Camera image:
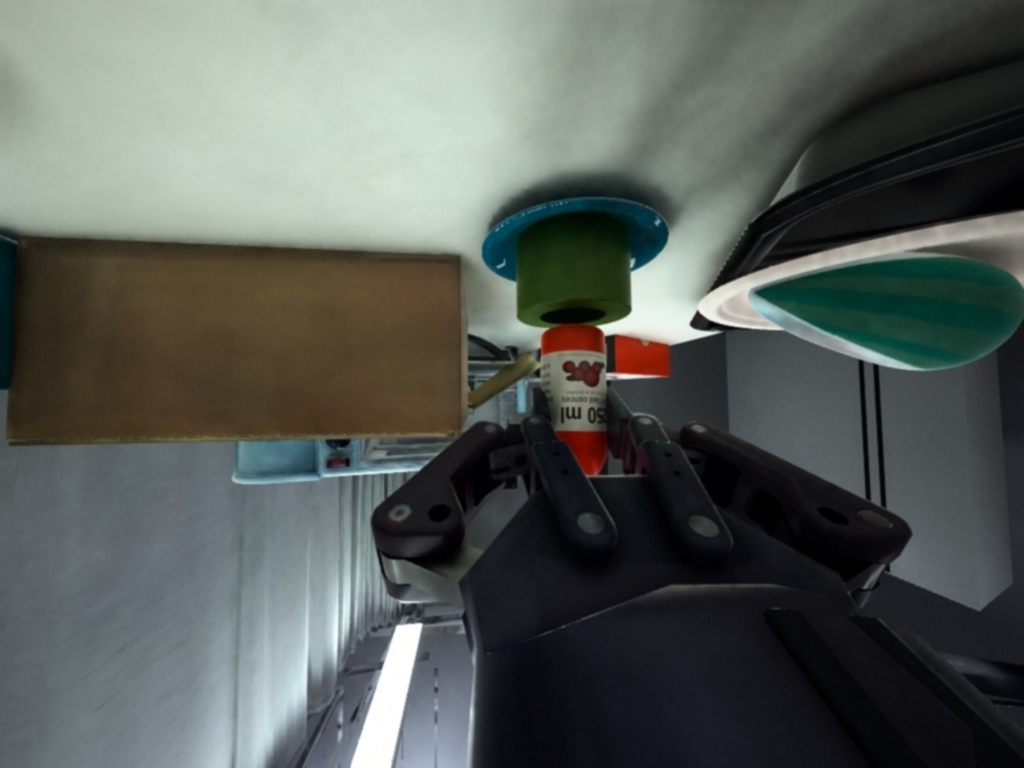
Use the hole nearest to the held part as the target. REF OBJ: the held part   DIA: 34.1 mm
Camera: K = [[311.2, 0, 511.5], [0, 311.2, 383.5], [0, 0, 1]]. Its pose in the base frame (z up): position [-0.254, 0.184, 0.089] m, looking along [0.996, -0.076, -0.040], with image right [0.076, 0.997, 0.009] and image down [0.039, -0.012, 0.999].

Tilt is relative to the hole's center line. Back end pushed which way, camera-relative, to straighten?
Away from the camera.
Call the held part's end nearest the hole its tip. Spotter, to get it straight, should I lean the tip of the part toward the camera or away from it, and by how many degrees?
Toward the camera, 5.5°
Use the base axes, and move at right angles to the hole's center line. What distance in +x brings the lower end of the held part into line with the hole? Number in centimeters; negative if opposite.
0.2
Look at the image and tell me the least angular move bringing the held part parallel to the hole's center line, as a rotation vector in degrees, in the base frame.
[-1, 5, 0]
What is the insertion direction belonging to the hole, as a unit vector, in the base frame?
[0.00, 0.00, -1.00]
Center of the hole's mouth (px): [572, 316]
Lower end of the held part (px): [572, 331]
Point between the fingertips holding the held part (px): [569, 402]
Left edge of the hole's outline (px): [539, 318]
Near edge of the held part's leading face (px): [572, 322]
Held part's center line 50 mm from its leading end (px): [573, 424]
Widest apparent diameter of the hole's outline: 67 px
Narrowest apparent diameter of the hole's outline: 16 px
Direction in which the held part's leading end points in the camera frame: [0.02, -0.99, 0.13]
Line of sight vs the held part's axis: 73.0°
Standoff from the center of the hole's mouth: 0.9 cm
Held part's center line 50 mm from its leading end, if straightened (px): [573, 424]
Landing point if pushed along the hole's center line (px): [572, 315]
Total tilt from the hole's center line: 5.5°
